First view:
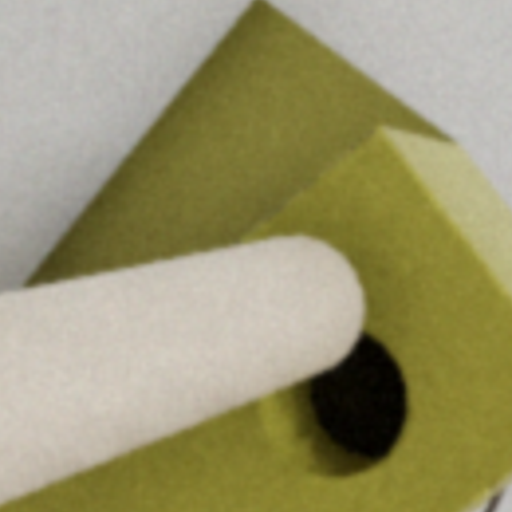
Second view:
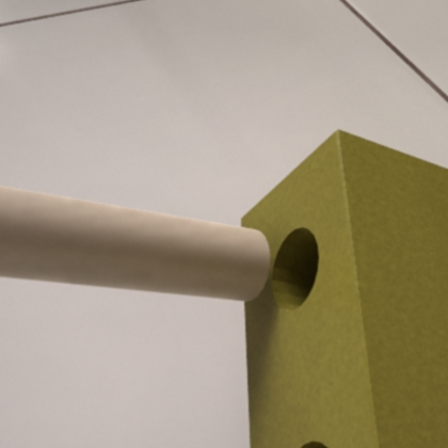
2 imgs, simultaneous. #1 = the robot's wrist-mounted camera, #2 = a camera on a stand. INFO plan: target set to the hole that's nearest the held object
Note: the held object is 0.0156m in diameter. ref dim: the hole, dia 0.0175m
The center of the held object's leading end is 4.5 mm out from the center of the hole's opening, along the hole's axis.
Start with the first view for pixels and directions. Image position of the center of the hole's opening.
(332, 401)
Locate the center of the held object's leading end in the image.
(297, 305)
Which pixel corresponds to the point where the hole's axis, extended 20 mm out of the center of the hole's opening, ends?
(278, 415)
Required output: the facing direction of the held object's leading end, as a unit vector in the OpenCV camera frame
[0.26, -0.02, 0.96]
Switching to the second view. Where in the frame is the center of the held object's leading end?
(249, 265)
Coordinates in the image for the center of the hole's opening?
(294, 269)
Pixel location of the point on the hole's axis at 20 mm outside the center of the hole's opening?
(207, 249)
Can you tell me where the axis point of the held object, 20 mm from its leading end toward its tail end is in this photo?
(165, 253)
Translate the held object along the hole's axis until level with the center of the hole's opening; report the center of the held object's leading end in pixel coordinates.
(267, 269)
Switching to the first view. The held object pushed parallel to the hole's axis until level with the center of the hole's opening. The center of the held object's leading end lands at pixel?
(309, 304)
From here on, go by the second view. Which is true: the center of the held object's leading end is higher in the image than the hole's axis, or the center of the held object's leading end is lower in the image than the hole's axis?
lower
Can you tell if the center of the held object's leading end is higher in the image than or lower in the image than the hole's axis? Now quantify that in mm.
1.2 mm lower
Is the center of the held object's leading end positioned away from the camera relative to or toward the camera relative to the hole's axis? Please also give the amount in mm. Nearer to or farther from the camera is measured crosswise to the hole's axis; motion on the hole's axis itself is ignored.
11.2 mm away
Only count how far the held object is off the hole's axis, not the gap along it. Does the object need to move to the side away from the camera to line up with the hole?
No
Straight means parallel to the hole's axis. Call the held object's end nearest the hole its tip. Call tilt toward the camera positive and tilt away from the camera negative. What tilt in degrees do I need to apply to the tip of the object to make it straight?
+4°
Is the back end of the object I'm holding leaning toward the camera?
Yes.
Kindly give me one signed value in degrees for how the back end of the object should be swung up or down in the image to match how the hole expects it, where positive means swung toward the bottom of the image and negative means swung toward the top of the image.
-4°
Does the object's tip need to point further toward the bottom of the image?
Yes
